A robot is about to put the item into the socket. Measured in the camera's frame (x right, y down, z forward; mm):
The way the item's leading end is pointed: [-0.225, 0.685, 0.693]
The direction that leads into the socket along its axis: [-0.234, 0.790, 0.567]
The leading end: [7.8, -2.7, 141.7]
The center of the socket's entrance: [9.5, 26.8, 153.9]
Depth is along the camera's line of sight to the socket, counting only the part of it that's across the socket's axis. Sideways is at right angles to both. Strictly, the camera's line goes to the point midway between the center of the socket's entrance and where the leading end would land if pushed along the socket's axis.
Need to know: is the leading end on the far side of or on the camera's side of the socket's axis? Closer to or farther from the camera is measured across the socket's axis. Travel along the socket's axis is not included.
Far side
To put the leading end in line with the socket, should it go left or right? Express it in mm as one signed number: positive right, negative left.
11
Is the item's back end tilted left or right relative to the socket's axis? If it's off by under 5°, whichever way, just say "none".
none
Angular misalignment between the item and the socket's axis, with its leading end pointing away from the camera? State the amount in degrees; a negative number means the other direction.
9
